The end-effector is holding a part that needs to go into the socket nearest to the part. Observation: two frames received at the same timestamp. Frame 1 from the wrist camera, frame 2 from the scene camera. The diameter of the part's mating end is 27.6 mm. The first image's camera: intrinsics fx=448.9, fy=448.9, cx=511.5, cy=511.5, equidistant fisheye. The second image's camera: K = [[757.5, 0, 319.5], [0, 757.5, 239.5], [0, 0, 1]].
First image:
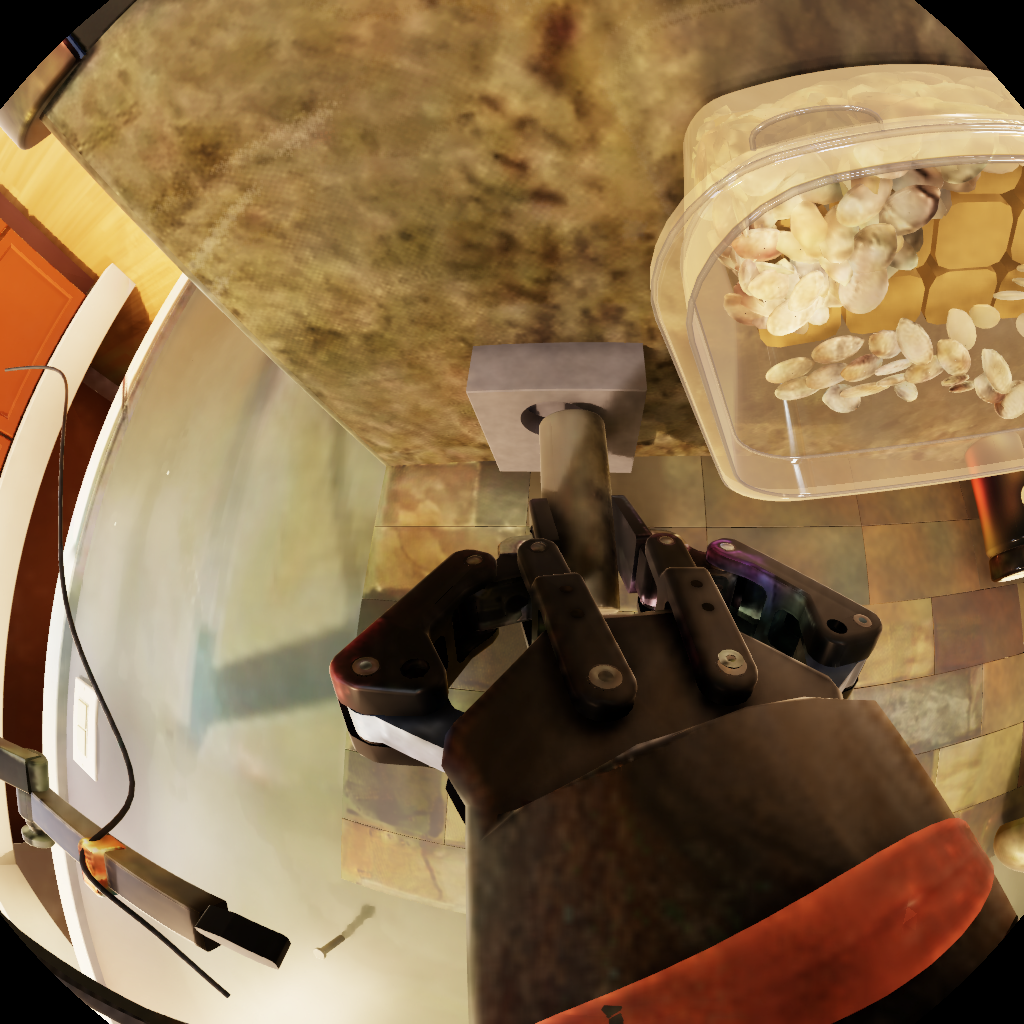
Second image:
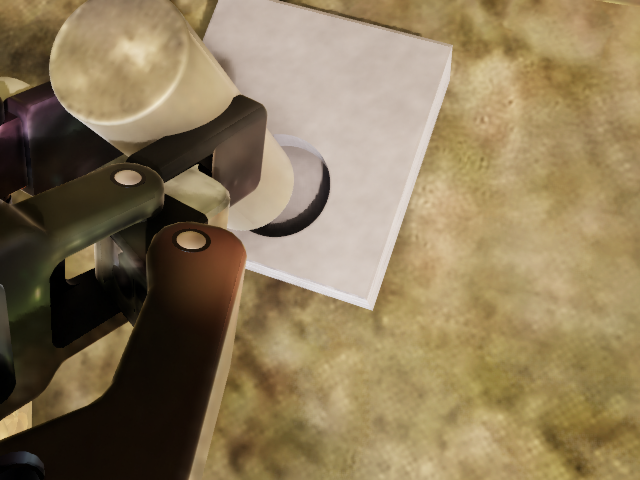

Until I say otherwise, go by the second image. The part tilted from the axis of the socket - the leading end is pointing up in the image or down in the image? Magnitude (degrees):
2° down
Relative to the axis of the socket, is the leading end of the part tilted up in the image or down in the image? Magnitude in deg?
2° down
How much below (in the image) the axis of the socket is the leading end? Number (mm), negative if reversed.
0.5
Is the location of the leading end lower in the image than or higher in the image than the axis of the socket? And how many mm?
0.5 mm lower
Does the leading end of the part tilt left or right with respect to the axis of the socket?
Right
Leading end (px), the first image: (571, 425)
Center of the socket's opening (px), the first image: (555, 420)
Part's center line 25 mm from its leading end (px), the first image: (575, 479)
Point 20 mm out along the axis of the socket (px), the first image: (553, 462)
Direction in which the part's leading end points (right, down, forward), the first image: [-0.01, -0.94, 0.34]
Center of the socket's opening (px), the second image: (276, 184)
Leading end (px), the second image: (246, 183)
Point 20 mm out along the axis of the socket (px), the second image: (262, 163)
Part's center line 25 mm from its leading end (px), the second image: (215, 152)
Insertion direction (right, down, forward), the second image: [0.13, 0.21, 0.97]
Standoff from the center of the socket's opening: 4.3 mm
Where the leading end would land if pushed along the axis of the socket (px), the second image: (250, 187)
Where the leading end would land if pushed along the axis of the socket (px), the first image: (571, 416)
